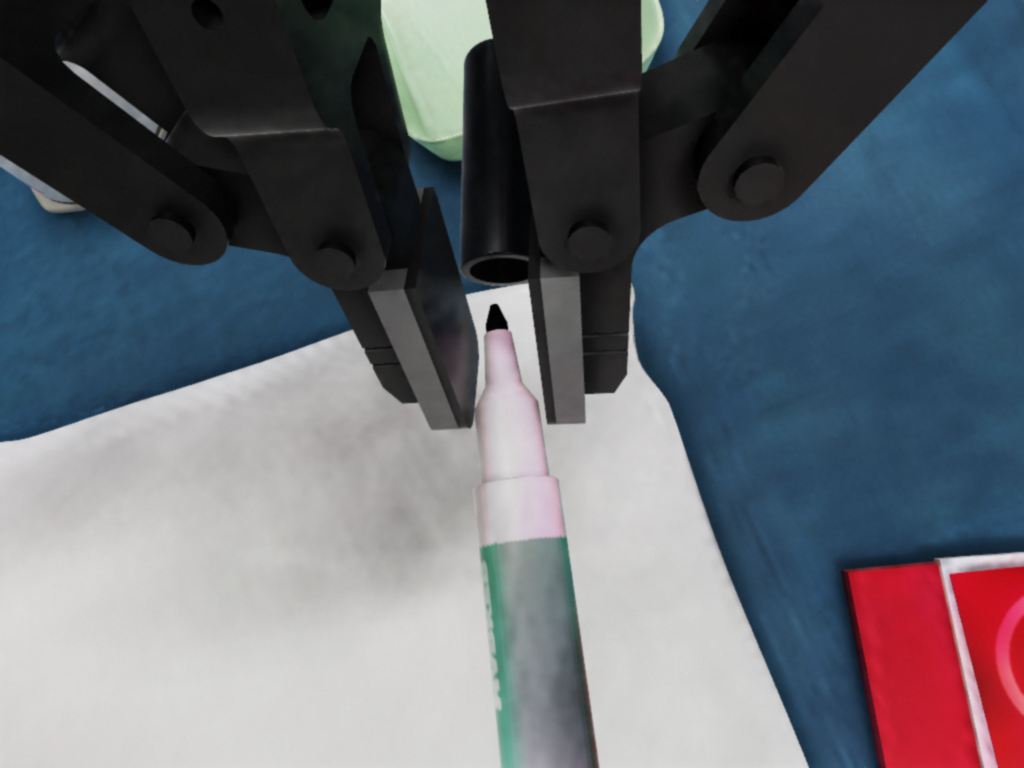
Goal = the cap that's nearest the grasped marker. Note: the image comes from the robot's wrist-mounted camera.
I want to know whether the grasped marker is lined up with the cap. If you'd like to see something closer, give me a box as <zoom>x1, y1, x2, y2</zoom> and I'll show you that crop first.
<zoom>330, 220, 620, 510</zoom>
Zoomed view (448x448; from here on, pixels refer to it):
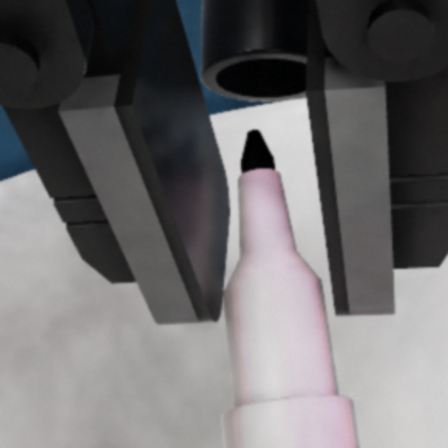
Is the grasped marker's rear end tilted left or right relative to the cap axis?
right
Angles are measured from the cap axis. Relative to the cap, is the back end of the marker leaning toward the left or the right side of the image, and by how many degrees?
Toward the right side, 6 degrees
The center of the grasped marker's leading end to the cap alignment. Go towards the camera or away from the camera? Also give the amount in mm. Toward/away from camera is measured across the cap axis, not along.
6.1 mm towards
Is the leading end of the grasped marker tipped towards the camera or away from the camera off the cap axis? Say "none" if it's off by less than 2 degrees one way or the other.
away
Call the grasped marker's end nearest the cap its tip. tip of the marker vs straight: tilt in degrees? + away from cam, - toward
+7°
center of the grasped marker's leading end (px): [253, 132]
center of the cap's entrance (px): [268, 79]
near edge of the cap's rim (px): [268, 58]
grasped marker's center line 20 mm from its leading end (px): [272, 288]
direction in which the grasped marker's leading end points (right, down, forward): [-0.12, -0.94, 0.31]
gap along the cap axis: 4.5 mm
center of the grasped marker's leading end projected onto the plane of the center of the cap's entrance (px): [253, 97]
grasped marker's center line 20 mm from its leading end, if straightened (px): [256, 293]
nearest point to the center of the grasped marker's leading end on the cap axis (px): [269, 115]
